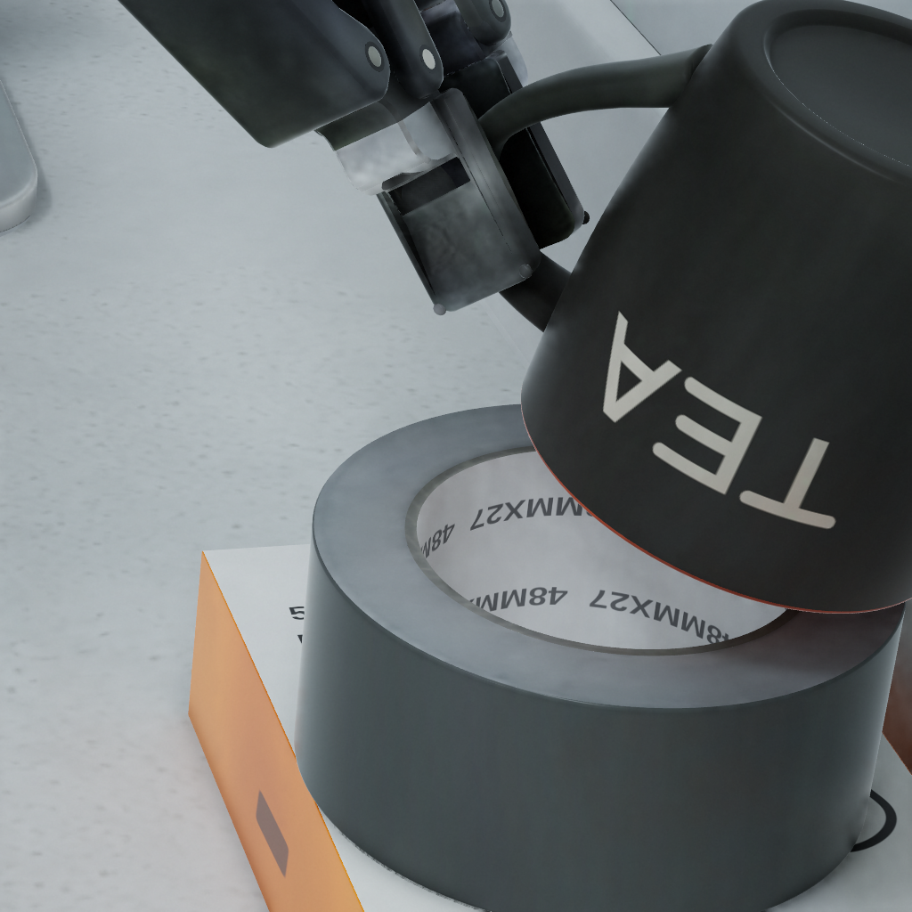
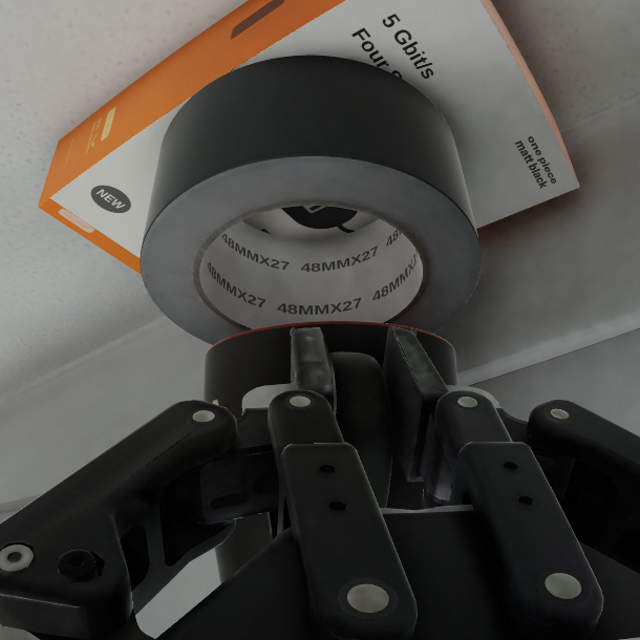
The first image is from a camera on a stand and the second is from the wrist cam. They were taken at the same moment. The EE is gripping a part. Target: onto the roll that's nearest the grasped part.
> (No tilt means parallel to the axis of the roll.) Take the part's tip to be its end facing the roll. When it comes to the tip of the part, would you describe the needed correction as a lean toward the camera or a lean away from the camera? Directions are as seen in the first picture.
Toward
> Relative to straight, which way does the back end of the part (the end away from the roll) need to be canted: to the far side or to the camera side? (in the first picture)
Far side
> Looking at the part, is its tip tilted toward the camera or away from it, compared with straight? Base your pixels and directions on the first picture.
away
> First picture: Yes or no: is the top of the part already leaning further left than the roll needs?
no
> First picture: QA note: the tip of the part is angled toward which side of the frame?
Left
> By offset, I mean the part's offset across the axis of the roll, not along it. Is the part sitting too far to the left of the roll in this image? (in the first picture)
No
